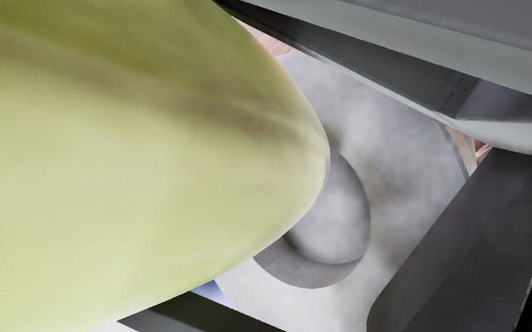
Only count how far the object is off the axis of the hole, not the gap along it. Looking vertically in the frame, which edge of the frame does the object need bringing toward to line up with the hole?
The bottom edge
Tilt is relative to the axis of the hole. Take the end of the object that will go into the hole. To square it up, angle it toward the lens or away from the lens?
Toward the lens
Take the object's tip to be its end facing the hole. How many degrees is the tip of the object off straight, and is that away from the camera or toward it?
4°, away from the camera
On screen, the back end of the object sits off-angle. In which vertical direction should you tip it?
Down
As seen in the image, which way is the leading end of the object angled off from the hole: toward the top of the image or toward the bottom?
bottom
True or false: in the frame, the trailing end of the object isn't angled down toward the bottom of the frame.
True
